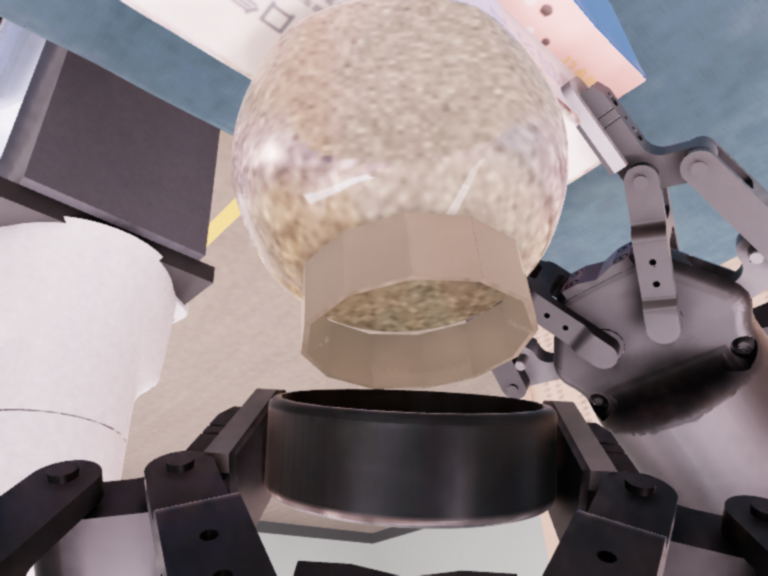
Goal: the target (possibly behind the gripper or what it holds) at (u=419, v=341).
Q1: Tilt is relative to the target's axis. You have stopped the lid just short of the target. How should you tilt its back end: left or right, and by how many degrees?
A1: Right, 7.8°
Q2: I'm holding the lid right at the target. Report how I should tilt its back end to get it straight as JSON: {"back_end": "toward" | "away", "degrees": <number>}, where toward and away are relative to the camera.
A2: {"back_end": "toward", "degrees": 26.9}
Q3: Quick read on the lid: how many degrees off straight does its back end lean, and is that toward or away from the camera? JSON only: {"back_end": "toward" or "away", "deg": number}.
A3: {"back_end": "away", "deg": 26.9}
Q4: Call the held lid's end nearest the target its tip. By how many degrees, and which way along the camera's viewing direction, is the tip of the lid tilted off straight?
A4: 26.9° toward the camera
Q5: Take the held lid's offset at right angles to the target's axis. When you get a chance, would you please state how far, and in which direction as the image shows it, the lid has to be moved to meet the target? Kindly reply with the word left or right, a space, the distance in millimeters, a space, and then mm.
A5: right 3.2 mm
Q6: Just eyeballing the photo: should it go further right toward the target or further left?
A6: It should go further right.
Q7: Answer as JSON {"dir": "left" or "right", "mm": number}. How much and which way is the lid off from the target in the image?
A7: {"dir": "left", "mm": 3.2}
